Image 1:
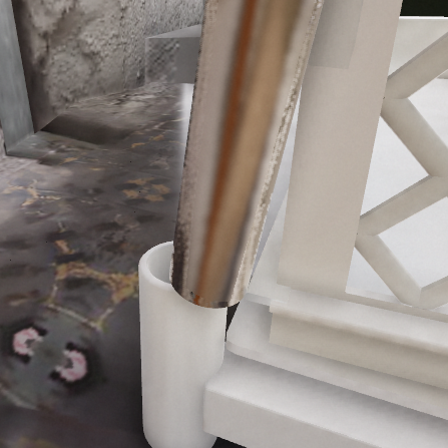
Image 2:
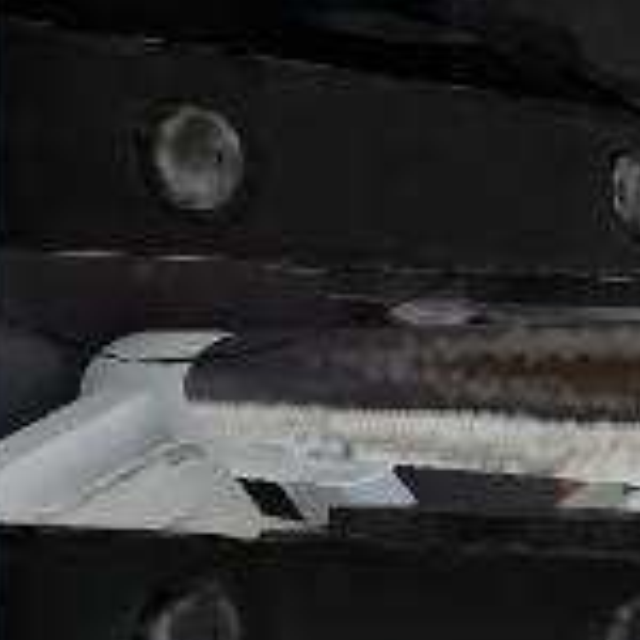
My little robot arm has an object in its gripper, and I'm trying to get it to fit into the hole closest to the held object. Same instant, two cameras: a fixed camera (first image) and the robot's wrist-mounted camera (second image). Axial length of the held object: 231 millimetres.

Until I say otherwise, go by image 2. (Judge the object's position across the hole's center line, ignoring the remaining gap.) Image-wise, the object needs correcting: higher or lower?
Lower

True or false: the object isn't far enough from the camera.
True

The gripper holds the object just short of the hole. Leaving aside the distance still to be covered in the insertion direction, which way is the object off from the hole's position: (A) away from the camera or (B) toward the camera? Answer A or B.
B

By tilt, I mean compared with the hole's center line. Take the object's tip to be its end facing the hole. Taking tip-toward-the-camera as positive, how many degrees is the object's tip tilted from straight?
-10 degrees

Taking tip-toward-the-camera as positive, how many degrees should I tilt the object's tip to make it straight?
10 degrees

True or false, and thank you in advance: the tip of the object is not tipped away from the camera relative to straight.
False
